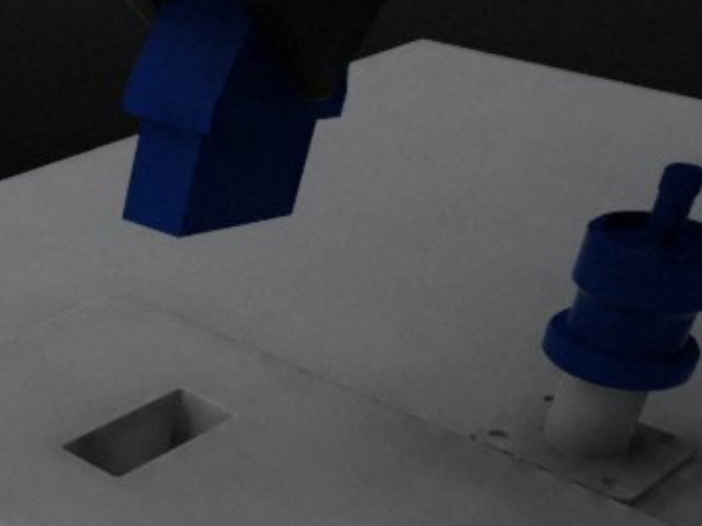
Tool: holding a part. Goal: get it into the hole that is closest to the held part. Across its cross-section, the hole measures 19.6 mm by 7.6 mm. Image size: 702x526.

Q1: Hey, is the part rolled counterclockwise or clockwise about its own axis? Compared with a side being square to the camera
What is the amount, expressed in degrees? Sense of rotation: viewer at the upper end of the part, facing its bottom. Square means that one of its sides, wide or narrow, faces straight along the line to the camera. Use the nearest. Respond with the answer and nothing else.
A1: 32 degrees clockwise

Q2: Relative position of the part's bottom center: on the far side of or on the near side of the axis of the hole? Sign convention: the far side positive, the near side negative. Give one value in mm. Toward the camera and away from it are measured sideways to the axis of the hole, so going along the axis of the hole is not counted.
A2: -1.0

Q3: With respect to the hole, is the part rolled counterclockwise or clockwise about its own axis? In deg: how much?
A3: 0 degrees

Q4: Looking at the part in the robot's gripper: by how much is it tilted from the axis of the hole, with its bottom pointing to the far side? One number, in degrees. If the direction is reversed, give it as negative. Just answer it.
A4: -8

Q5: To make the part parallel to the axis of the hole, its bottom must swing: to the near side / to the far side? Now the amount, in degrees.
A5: 8 degrees to the far side

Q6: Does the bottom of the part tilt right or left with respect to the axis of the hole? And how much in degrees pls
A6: 3 degrees left

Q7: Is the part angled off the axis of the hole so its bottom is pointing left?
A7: yes

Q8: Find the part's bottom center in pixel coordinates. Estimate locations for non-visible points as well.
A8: [208, 216]

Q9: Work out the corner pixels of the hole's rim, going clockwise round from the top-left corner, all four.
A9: [60, 446], [180, 387], [238, 414], [117, 477]

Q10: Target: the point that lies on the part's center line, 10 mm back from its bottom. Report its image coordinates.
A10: [233, 109]

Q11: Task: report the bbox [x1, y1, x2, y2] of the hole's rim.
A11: [60, 387, 238, 477]

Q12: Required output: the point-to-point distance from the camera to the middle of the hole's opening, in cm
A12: 14.6 cm

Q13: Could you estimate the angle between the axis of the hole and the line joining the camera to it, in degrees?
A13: 60

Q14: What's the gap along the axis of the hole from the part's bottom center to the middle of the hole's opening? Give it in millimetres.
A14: 24.6 mm

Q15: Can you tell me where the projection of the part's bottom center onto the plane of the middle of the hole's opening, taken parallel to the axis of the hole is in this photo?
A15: [169, 437]

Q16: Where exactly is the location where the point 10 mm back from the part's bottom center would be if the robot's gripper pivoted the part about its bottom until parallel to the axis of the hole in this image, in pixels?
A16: [227, 112]
